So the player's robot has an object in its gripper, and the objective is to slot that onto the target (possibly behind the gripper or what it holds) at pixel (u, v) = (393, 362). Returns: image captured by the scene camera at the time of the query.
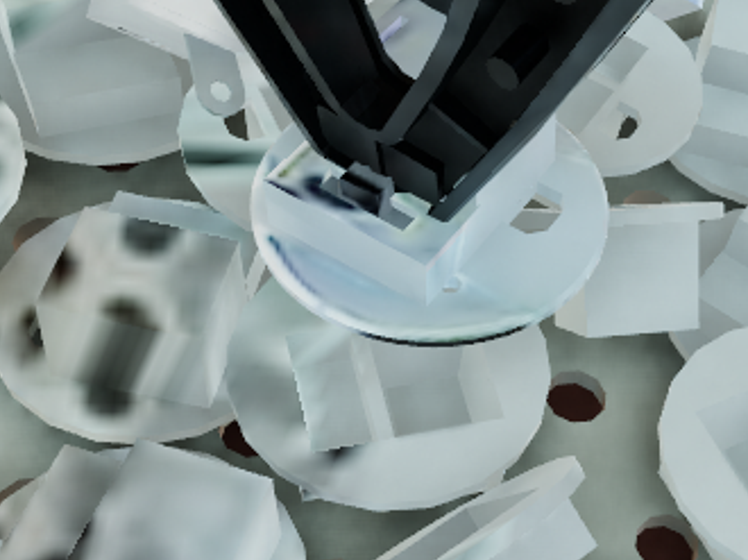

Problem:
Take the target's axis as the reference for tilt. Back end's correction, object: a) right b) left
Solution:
a
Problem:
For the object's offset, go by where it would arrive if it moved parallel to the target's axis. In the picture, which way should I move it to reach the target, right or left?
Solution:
left
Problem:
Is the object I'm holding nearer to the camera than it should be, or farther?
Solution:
It's farther than it should be.
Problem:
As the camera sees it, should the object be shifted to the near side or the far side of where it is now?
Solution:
the near side
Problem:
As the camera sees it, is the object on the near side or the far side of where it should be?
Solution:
the far side
